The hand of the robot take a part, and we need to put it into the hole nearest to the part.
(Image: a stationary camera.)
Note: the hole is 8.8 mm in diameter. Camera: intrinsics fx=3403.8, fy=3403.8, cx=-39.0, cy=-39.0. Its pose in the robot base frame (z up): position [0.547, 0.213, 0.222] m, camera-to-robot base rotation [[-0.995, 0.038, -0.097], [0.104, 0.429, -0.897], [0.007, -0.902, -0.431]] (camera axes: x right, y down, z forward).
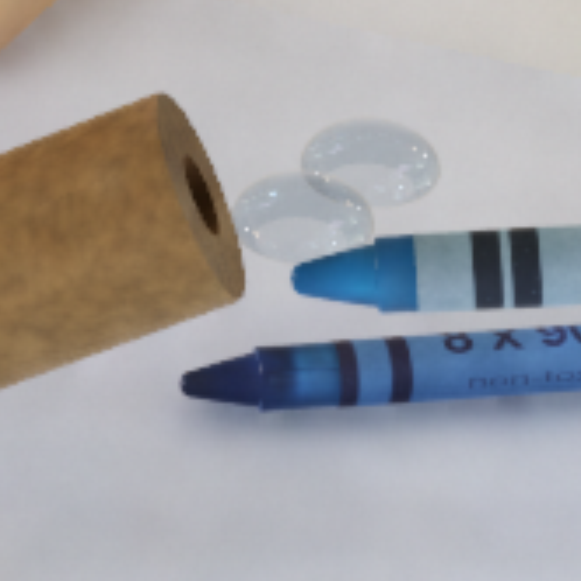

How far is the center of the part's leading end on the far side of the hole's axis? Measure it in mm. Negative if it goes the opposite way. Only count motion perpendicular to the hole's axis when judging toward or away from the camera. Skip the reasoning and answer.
3.4
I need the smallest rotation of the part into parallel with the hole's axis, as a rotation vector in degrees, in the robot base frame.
[4, 19, 1]
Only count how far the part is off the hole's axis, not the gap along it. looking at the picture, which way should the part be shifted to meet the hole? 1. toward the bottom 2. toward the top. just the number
2
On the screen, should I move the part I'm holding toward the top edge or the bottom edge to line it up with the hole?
top
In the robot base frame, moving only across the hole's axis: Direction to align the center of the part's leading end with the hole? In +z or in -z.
+z
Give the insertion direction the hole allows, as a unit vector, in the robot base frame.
[0.88, -0.16, -0.44]
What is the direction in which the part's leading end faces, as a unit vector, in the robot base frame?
[0.98, -0.18, -0.12]
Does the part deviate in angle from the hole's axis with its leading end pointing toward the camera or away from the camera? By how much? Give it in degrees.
Toward, 9°
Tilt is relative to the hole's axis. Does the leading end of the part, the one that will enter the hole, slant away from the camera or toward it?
toward
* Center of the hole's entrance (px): (201, 195)
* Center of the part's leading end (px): (290, 279)
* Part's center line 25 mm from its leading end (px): (541, 267)
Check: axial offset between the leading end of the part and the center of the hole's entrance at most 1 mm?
No
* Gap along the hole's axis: 4.8 mm
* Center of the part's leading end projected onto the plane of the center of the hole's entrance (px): (247, 296)
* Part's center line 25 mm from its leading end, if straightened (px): (523, 193)
